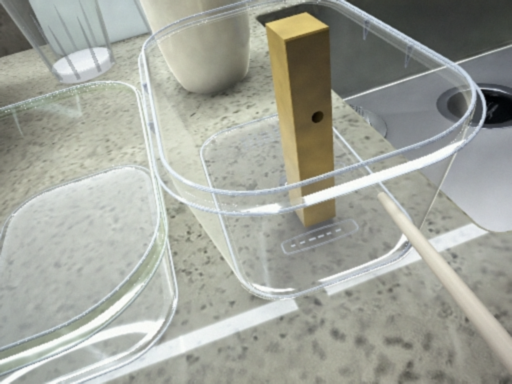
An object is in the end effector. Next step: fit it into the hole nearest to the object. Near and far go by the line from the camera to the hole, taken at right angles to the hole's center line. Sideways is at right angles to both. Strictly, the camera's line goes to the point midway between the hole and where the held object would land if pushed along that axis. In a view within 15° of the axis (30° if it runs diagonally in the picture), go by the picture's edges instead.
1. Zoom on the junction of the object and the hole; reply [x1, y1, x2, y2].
[280, 80, 480, 280]
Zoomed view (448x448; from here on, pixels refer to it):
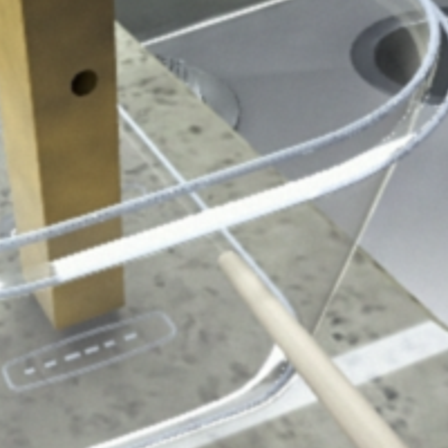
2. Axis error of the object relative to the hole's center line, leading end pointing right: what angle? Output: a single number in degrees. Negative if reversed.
3
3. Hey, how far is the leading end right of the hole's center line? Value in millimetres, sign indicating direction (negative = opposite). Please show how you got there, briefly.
Leading end at (224, 255), hole at (84, 83)
Gap along the axis ≈ 54.5 mm
Pushed straight in, it lands at (71, 87)
Its miss has a component of 12.3 px left
Scale that way ≈ 5.29 px/mm
Offset = 12.3 / 5.29 = 2.3 mm
Answer: -2.3
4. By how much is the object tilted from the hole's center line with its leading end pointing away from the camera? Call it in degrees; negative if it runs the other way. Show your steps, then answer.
Leading end at (224, 255)
30 mm back along its center line: (350, 410)
If it were straight, that would be at (356, 401)
The difference has a component of 4.2 px away from the camera
At about 3.89 px/mm, that's 4.2 / 3.89 = 1.1 mm
Its rear end leans asin(1.1 / 30) = 2° that way, so its leading end points towards the camera
Answer: -2
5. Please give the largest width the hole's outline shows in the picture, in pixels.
30 px
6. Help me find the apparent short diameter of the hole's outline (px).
23 px
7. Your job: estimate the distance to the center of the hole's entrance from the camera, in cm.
17.8 cm
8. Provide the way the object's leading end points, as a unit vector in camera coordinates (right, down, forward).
[-0.30, -0.64, 0.71]
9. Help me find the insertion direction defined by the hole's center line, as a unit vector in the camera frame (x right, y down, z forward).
[-0.31, -0.60, 0.74]
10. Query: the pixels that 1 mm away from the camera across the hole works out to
4.0
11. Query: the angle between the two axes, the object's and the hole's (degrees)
3 deg
